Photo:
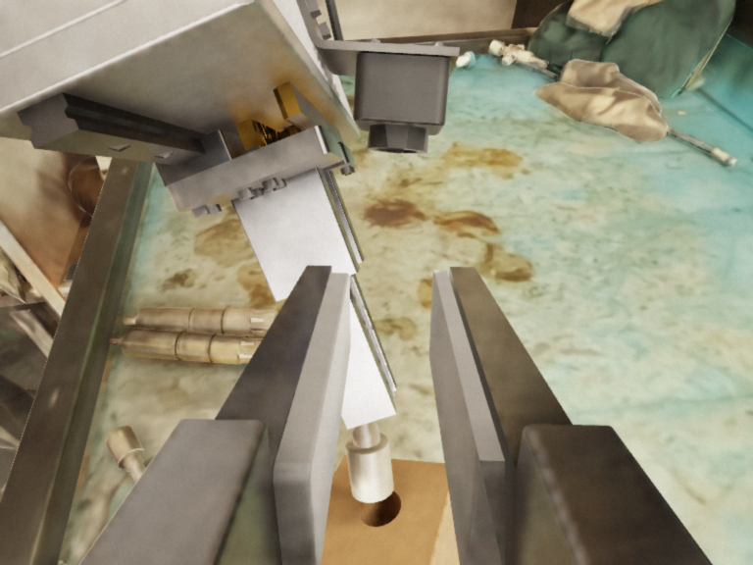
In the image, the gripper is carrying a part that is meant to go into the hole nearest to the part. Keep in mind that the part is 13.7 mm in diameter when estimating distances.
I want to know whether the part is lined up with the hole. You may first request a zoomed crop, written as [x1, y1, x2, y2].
[290, 390, 460, 560]
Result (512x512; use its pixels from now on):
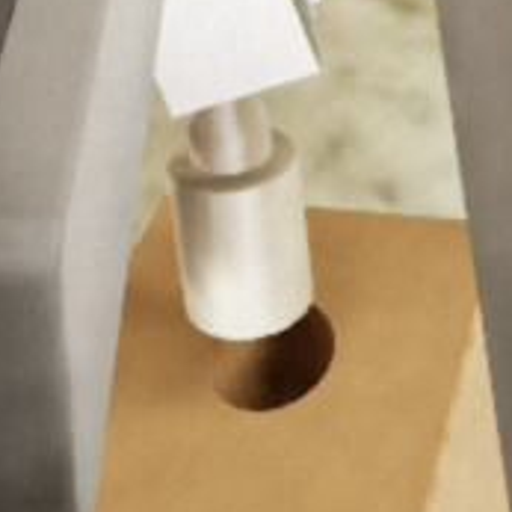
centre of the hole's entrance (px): (270, 352)
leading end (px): (249, 300)
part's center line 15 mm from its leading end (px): (234, 173)
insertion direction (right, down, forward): [0.25, 0.89, 0.39]
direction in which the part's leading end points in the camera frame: [0.11, 0.98, 0.18]
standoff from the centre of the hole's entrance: 0.9 cm
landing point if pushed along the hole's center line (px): (269, 356)
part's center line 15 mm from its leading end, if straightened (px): (213, 196)
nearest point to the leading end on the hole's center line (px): (250, 296)
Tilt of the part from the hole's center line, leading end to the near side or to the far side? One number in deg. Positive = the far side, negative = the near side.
-10
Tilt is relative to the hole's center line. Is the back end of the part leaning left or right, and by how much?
Right, 11°
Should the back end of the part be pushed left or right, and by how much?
Left, 11°
